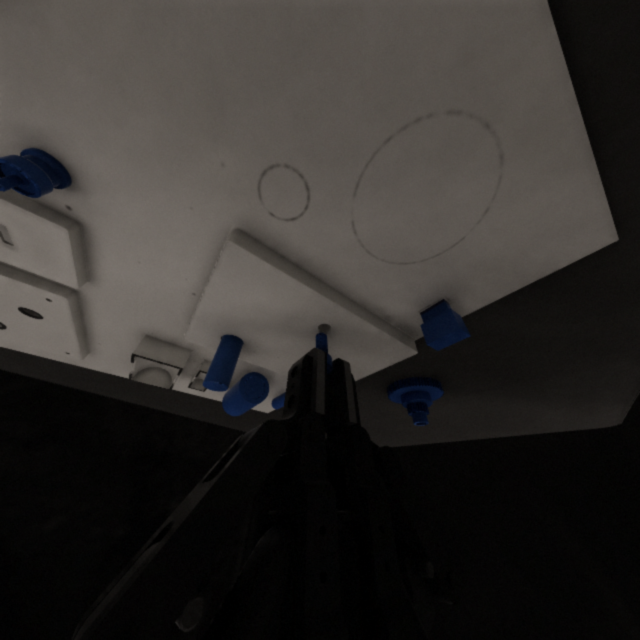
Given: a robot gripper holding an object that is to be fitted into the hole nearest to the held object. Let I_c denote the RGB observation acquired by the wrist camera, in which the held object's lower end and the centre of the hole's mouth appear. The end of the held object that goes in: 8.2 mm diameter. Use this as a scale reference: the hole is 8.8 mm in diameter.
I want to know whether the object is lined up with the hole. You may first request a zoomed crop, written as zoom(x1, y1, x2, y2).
zoom(250, 290, 350, 390)
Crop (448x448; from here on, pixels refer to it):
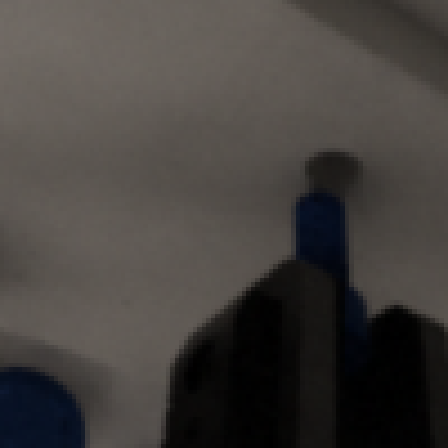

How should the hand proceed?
Swing the object's rear end 3.8° left and 10.4° to the far side, pivoting on its leading end. Shift the object 2.1 mm right and 7.5 mm to the near side. Then slide it straight in.

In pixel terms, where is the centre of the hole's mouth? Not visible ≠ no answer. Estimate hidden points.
(334, 170)

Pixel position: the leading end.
(319, 208)

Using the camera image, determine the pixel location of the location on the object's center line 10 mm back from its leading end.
(321, 254)

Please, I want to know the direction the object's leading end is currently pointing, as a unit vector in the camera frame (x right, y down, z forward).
[-0.03, -0.63, 0.77]

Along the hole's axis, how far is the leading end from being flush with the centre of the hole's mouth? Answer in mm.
1.7 mm

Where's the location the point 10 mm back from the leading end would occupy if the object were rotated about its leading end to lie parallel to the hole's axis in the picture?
(316, 261)

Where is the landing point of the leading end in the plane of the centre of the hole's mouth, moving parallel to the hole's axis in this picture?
(319, 199)

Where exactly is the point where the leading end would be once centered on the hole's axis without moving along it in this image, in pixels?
(334, 179)

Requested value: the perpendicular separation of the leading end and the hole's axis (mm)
7.8

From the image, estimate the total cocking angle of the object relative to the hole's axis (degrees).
11.0
